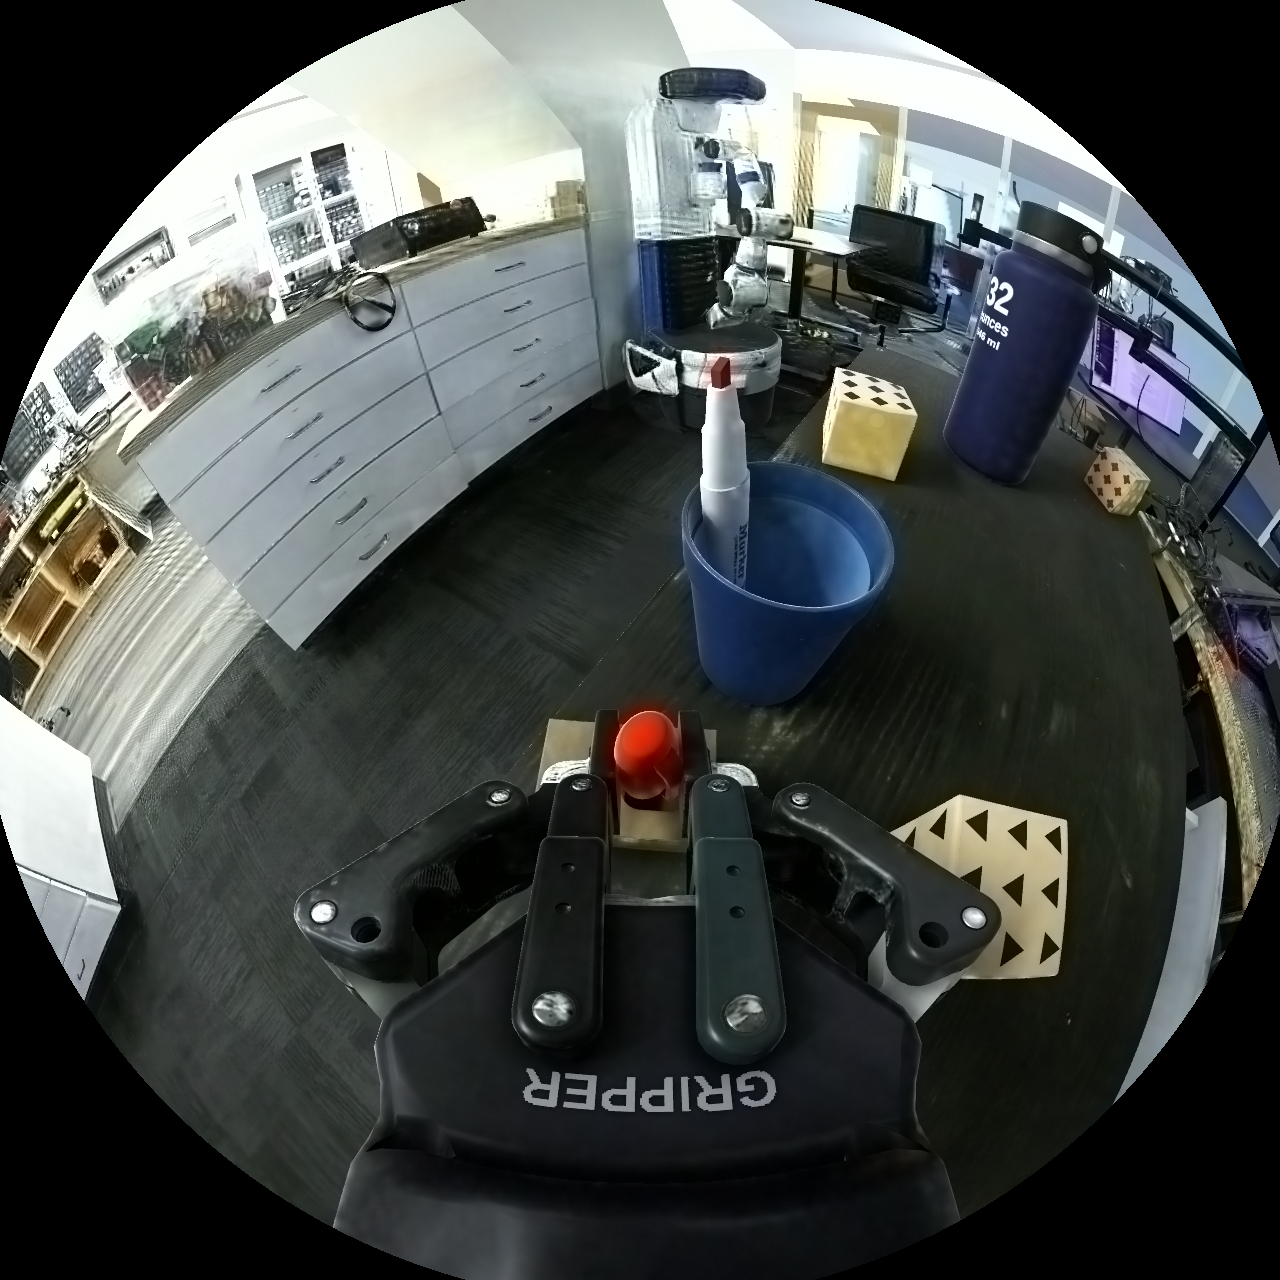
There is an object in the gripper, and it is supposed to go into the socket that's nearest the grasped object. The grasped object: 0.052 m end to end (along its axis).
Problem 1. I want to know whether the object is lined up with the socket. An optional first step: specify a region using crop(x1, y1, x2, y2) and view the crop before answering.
crop(600, 640, 800, 840)
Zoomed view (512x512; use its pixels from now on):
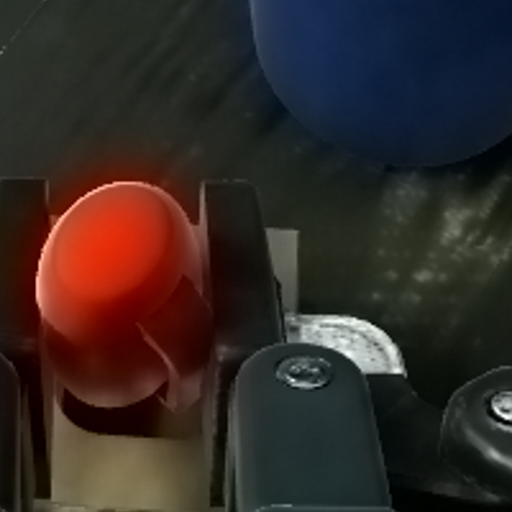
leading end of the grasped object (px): x=136, y=348
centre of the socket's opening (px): x=138, y=367
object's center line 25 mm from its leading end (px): x=131, y=308
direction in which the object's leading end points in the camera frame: [0.05, 0.46, 0.89]
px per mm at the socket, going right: 7.4
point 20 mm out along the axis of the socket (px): x=133, y=323
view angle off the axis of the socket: 16 degrees
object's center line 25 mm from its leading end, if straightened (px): x=129, y=286
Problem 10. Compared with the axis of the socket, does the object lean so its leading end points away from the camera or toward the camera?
away
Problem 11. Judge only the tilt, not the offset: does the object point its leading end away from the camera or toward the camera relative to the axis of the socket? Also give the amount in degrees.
away, 6 degrees
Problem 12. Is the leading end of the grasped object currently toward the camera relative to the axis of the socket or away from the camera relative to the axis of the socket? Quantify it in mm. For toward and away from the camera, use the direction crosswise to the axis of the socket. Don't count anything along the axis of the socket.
away, 2.0 mm
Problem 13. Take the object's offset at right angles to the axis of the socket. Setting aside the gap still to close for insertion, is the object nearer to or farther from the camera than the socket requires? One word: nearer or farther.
farther
